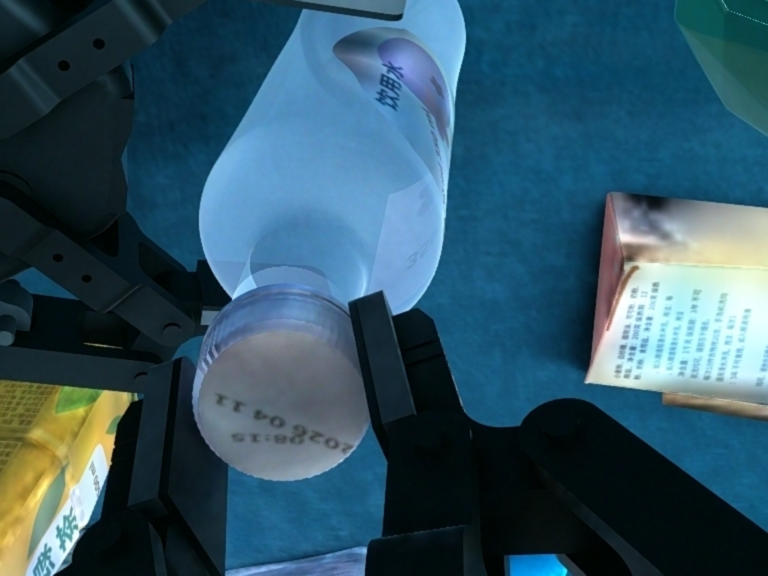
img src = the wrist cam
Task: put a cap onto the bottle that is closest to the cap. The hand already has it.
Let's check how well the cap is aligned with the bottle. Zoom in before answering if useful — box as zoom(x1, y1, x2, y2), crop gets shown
zoom(150, 170, 410, 430)
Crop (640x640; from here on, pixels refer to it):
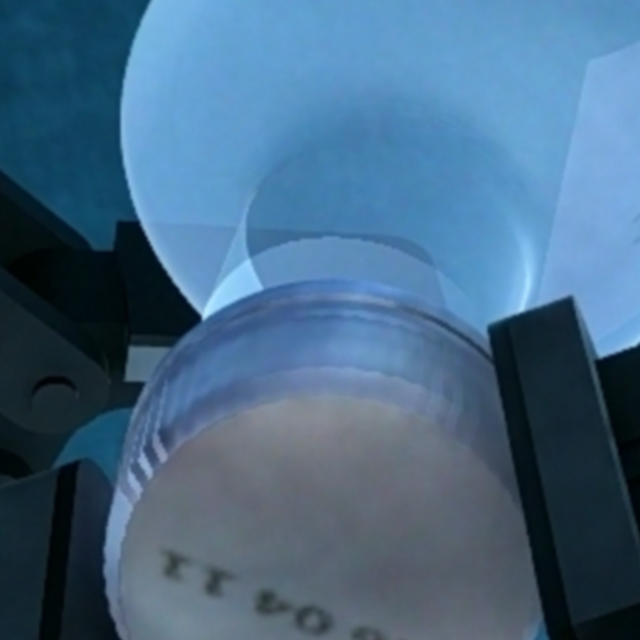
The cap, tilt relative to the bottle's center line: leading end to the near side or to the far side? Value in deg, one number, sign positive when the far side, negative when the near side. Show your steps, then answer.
If it were straight, the cap would be seen about 39° from end-on
It's seen about 25° from end-on
Its rear end leans 39 - 25 = 14° to the near side, so its leading end points to the far side
=> 14
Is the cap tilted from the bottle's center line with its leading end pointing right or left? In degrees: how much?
5° left
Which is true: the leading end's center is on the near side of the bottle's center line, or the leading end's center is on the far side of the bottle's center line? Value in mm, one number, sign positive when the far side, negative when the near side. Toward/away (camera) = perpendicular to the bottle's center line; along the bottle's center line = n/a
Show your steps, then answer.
Leading end at [336, 476], bottle at [349, 370]
Gap along the axis ≈ 8.7 mm
Pushed straight on, it lands at [357, 411]
Its miss has a component of 36.9 px to the far side
Scale that way ≈ 9.88 px/mm
Offset = 36.9 / 9.88 = 3.7 mm
=> 3.7
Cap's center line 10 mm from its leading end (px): [331, 532]
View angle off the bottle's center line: 37°
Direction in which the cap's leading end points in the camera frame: [-0.06, -0.34, 0.94]
